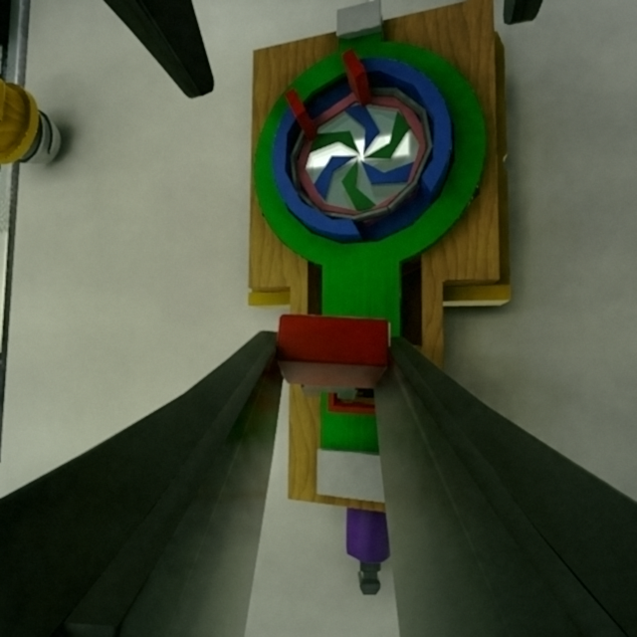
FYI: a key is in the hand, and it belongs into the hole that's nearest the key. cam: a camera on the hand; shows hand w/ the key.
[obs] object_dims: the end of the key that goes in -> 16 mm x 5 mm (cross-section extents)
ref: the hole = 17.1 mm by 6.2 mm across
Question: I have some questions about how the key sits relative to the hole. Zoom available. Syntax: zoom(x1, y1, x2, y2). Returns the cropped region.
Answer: zoom(170, 260, 420, 510)
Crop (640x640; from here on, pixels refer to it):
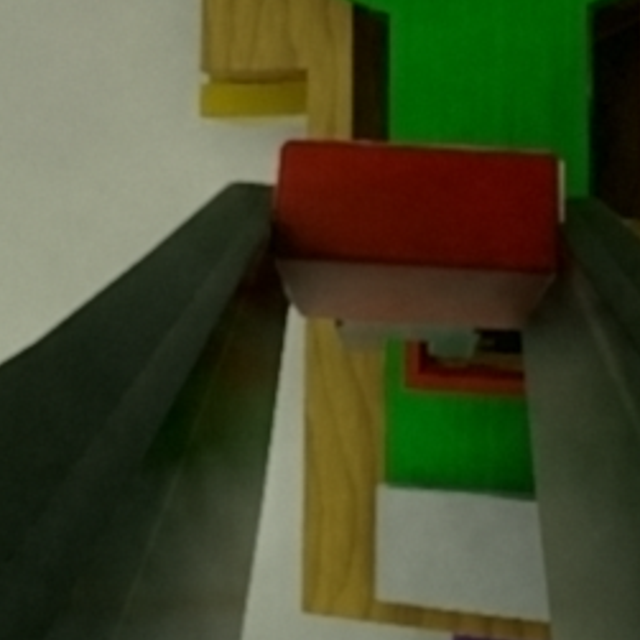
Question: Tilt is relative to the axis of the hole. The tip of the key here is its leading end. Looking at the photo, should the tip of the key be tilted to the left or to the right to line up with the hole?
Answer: To the right.
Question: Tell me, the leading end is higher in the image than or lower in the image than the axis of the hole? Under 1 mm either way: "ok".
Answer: higher
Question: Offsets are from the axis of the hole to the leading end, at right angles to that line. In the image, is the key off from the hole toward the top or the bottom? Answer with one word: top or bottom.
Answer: top
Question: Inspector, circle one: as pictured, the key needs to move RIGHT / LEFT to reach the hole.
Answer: Right
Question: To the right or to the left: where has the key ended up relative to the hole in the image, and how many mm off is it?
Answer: To the left, 7.9 mm
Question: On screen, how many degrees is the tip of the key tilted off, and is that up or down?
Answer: 19°, down
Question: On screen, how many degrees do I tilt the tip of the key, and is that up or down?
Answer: 19°, up
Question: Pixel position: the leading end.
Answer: (406, 339)
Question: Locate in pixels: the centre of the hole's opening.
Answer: (485, 350)
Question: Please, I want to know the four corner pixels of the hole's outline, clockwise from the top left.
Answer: (422, 323), (551, 328), (551, 378), (422, 371)
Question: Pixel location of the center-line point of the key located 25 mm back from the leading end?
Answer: (410, 290)
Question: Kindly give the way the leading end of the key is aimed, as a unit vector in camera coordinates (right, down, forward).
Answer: [0.01, 0.38, 0.92]
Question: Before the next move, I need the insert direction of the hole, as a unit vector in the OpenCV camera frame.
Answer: [0.28, 0.06, 0.96]
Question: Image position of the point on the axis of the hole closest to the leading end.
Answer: (468, 363)
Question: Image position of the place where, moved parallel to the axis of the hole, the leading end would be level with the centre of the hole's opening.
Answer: (428, 328)
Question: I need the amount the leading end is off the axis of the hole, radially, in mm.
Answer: 8.3 mm
